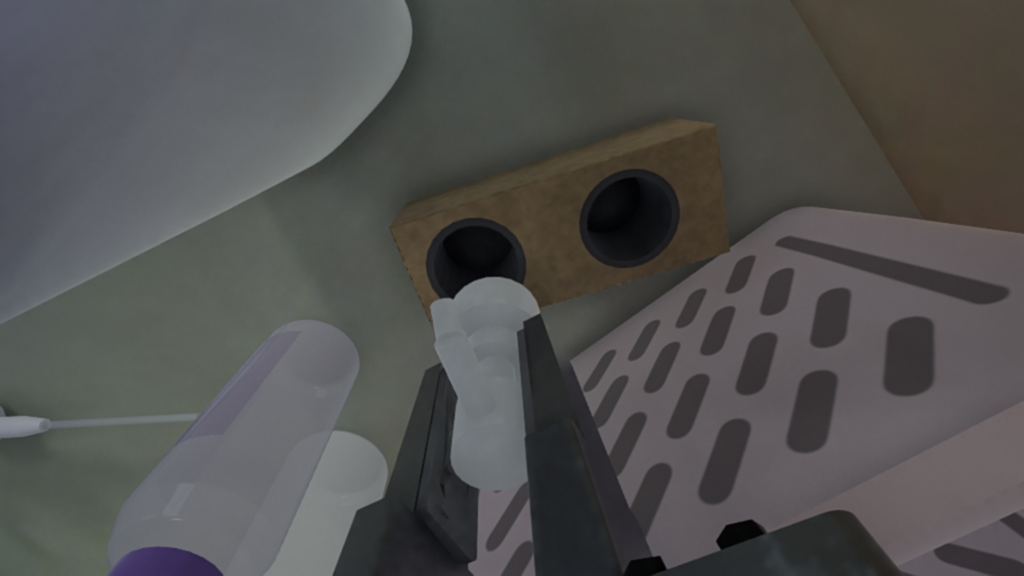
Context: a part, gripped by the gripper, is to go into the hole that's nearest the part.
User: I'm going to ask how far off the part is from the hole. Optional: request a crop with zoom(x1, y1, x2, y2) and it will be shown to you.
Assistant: zoom(360, 120, 740, 500)
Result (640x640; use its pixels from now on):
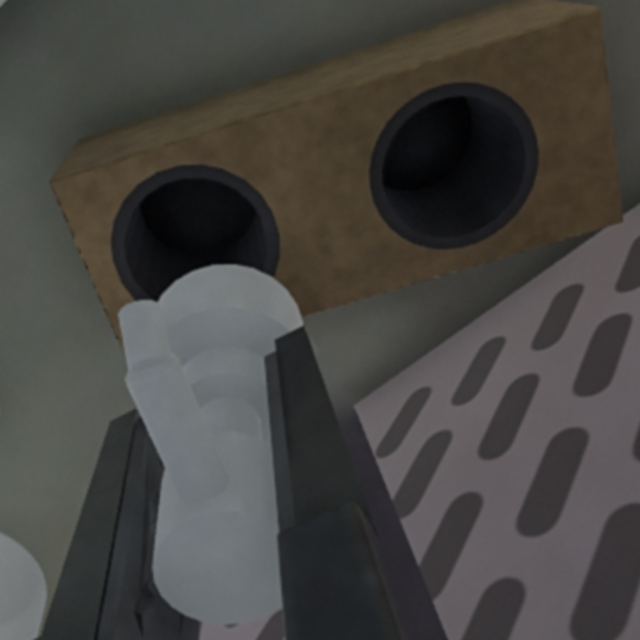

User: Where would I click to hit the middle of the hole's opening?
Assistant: [196, 248]

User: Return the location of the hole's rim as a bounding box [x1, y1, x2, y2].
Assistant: [123, 177, 267, 313]

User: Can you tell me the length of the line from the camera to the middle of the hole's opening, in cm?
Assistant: 14.3 cm

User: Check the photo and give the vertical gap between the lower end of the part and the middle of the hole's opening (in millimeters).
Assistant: 23.2

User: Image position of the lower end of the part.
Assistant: [226, 333]

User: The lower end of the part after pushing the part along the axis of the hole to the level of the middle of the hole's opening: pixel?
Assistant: [224, 277]

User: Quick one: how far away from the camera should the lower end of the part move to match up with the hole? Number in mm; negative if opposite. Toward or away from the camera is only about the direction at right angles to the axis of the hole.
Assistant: -6.0

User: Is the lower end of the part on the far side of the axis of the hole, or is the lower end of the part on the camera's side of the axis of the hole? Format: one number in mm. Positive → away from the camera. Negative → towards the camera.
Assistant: 6.0

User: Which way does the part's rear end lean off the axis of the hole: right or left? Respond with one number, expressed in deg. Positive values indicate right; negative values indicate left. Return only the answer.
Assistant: -1.5

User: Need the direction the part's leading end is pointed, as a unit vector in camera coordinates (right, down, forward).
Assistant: [-0.03, -0.39, 0.92]

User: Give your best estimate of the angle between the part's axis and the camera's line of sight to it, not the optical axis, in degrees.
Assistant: 26.7
